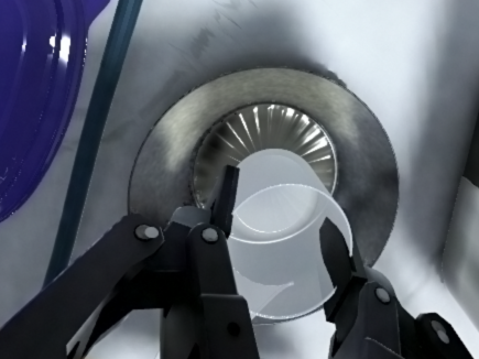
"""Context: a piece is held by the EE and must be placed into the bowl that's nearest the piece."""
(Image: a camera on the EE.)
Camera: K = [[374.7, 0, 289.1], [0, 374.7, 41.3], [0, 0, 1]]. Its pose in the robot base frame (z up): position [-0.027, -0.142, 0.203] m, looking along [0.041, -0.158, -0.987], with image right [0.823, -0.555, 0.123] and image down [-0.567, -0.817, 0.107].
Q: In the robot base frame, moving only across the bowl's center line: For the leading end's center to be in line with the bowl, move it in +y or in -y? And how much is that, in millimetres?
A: -y, 4.6 mm

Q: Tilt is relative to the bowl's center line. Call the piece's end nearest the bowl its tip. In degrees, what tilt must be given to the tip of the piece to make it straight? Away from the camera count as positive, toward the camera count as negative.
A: -4.4°

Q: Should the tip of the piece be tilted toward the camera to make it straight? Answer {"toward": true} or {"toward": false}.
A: {"toward": true}

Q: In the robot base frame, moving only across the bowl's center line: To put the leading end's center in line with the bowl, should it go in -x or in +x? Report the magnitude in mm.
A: -x, 4.2 mm

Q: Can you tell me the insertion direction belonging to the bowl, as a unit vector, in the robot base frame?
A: [0.00, 0.00, -1.00]

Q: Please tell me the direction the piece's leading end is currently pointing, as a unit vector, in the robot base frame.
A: [-0.07, -0.05, -1.00]

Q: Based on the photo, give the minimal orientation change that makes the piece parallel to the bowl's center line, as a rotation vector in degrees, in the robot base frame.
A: [3, -4, 0]

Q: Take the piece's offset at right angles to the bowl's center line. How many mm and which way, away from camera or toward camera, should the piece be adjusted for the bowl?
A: 6.0 mm away from the camera.

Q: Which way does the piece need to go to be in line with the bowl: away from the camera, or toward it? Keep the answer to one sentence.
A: It needs to go away from the camera.
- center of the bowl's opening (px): [269, 200]
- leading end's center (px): [271, 192]
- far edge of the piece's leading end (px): [278, 236]
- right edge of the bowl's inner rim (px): [396, 176]
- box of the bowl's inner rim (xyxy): [130, 68, 397, 321]
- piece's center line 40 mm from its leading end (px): [283, 238]
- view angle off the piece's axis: 24.2 degrees
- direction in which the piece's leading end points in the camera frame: [-0.15, -0.03, 0.99]
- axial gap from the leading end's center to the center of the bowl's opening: 4.5 mm
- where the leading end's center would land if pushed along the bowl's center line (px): [271, 188]
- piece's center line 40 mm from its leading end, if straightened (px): [280, 247]
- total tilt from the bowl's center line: 5.0 degrees
